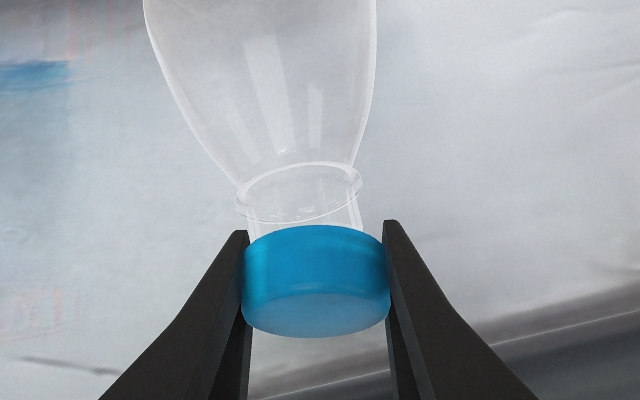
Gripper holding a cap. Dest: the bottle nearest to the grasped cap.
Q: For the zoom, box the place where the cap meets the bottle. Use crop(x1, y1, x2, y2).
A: crop(200, 140, 410, 350)
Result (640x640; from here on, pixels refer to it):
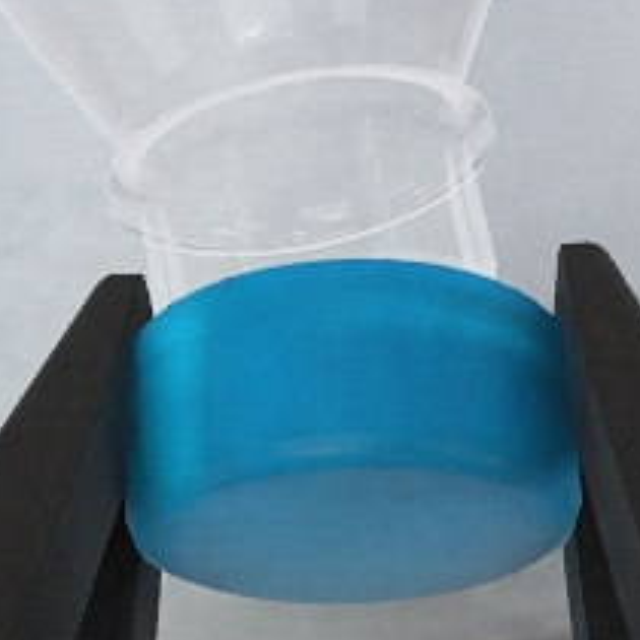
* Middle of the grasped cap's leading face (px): x=349, y=359
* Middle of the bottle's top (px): x=333, y=321
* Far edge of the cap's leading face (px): x=361, y=441
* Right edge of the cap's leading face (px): x=566, y=345
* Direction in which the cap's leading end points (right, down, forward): [-0.03, -0.85, 0.52]
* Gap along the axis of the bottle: 3.2 mm
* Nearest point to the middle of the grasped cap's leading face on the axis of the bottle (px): x=341, y=361
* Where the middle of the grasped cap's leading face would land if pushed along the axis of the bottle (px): x=341, y=319

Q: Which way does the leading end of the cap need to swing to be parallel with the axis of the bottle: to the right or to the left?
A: Left

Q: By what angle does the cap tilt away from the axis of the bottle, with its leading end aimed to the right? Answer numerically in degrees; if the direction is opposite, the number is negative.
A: 9

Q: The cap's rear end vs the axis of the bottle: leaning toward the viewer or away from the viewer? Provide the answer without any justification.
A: Toward

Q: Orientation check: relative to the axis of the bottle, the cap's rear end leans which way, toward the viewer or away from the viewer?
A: Toward

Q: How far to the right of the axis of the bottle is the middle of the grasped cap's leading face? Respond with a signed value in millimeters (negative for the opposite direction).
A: 0.6

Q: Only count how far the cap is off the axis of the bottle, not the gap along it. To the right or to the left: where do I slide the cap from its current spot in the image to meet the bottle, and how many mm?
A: To the left, 0.6 mm

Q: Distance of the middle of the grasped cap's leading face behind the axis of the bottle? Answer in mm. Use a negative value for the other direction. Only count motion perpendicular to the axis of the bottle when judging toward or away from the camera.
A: -0.2
